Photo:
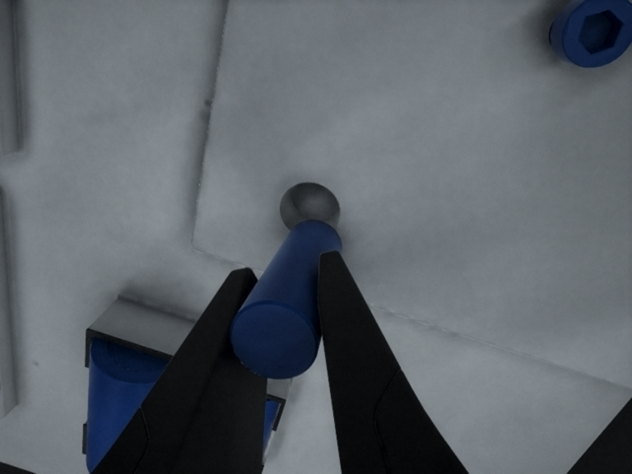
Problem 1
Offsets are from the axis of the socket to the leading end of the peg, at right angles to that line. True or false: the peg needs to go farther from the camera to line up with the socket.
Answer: False
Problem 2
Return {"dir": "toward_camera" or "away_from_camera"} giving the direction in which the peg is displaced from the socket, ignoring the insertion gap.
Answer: {"dir": "away_from_camera"}
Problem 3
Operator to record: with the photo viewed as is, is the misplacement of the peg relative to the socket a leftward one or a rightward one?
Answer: Rightward
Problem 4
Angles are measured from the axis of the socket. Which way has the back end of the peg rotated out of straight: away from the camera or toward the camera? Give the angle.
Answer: Toward the camera, 7°
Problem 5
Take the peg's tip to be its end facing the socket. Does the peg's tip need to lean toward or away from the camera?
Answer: It needs to lean toward the camera.
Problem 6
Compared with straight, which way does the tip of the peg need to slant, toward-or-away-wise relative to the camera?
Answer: Toward the camera
